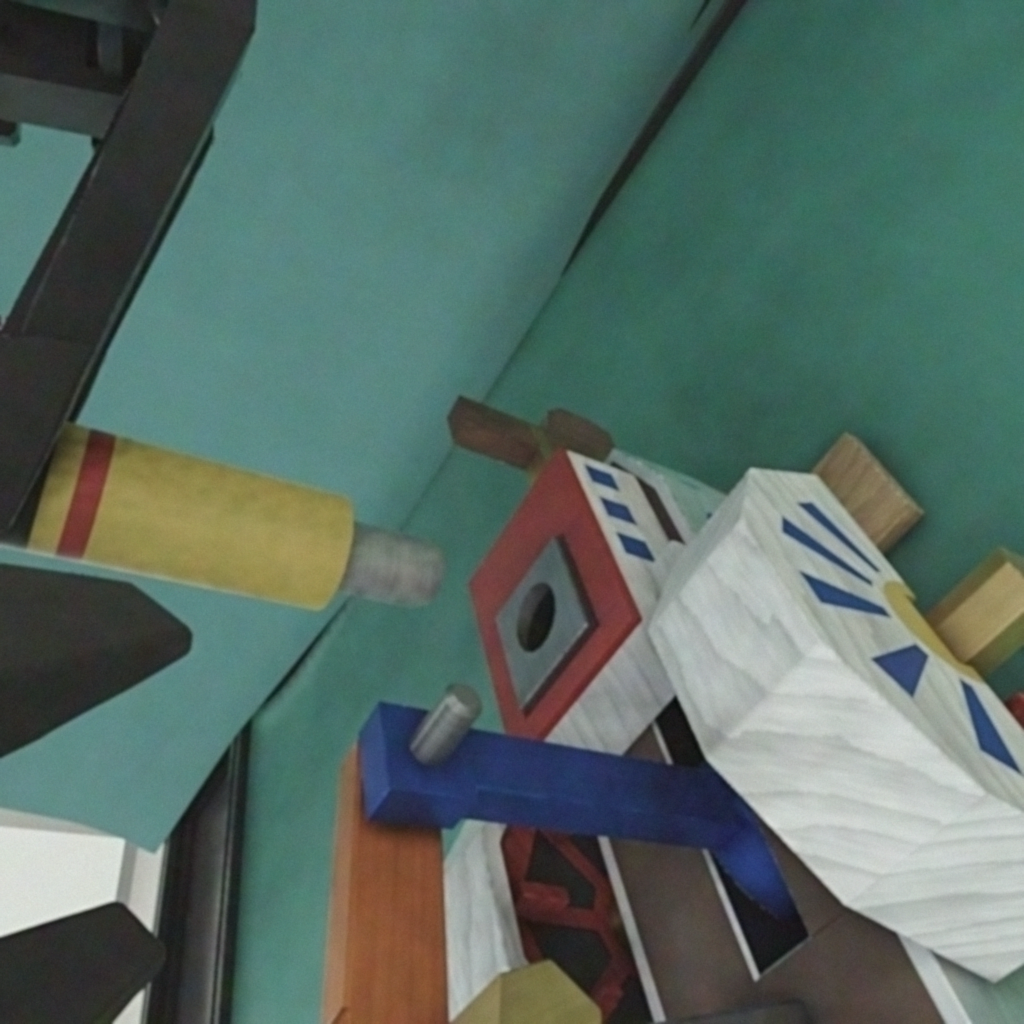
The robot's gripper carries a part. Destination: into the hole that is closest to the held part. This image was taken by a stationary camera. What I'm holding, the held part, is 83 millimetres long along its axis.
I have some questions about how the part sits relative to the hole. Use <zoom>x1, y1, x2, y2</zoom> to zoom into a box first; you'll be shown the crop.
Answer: <zoom>90, 300, 610, 820</zoom>
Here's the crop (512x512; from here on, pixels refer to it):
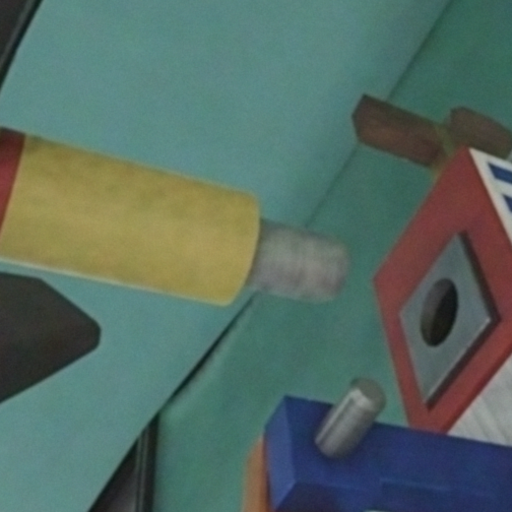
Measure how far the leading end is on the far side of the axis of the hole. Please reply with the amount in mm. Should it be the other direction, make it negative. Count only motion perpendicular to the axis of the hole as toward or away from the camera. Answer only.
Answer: 4.7
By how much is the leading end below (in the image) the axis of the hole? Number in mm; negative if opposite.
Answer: -2.6
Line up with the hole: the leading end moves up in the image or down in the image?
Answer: Down
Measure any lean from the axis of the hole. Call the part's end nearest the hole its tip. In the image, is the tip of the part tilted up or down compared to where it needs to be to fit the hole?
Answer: up
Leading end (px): x=336, y=271
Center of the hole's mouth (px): x=438, y=312
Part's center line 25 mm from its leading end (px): x=217, y=244
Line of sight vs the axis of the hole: 60°
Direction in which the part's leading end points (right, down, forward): [0.85, 0.24, 0.46]
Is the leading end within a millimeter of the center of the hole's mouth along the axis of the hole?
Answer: No
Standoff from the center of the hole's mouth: 22.8 mm
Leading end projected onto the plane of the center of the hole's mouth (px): x=431, y=297
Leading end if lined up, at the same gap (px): x=341, y=286
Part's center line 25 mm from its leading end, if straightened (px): x=218, y=240
